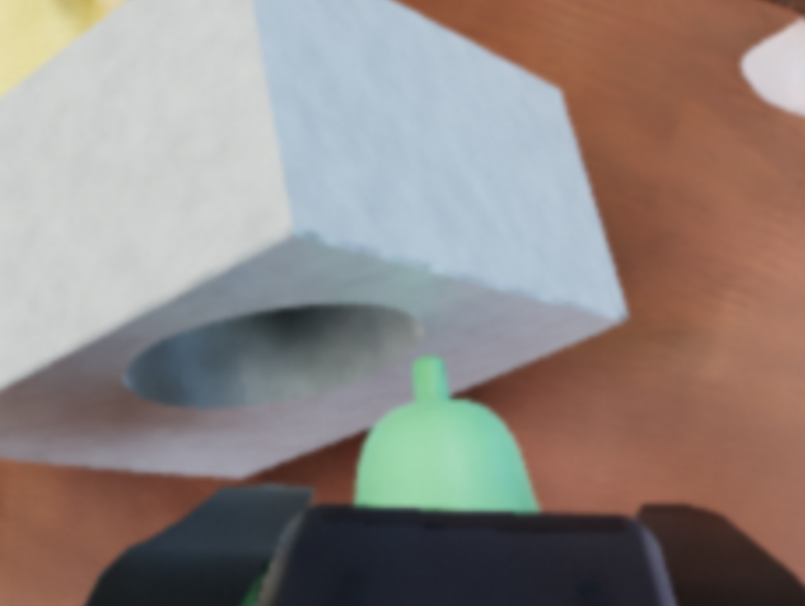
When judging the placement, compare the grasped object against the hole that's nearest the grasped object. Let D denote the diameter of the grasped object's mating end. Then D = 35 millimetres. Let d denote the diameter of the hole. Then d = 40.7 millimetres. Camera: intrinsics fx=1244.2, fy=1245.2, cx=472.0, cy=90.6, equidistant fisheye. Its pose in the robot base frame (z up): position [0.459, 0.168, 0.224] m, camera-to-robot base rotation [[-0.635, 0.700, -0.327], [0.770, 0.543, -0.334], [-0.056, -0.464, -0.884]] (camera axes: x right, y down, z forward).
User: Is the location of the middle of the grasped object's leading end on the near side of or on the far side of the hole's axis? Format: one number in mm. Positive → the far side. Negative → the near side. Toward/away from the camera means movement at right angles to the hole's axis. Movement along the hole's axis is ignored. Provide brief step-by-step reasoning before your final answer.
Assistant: Leading end at [427, 359], hole at [273, 361]
Gap along the axis ≈ 4.7 mm
Pushed straight in, it lands at [419, 326]
Its miss has a component of 5.3 px to the near side
Scale that way ≈ 2.28 px/mm
Offset = 5.3 / 2.28 = 2.3 mm
So: -2.3
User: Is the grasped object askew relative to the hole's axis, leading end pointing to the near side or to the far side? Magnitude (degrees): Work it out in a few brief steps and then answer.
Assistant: If it were straight, the grasped object would be seen about 74° from end-on
It's seen about 72° from end-on
Its back end leans 74 - 72 = 2° to the near side, so its leading end points to the far side
So: 2° to the far side
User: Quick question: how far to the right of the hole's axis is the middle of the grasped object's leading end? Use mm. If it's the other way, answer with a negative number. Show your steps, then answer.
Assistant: Leading end at [427, 359], hole at [273, 361]
Gap along the axis ≈ 4.7 mm
Pushed straight in, it lands at [419, 326]
Its miss has a component of 150.3 px right
Scale that way ≈ 7.54 px/mm
Offset = 150.3 / 7.54 = 19.9 mm
So: 19.9
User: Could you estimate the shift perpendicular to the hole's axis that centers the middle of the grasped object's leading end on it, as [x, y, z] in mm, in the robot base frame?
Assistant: [16.0, -12.1, -0.5]
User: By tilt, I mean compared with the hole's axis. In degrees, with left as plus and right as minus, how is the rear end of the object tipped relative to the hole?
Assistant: +7°
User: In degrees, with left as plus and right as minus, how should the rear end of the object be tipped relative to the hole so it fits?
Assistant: -7°
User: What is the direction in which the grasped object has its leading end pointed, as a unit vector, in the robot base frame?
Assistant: [-0.69, -0.72, -0.04]
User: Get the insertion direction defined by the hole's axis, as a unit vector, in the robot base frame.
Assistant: [-0.60, -0.80, 0.00]
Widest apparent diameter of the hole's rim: 302 px
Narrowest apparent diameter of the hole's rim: 92 px
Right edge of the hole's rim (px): [423, 330]
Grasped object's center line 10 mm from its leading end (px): [435, 432]
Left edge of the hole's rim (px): [126, 388]
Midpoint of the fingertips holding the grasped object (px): [470, 565]
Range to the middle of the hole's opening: 16.7 cm
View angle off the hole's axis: 73°
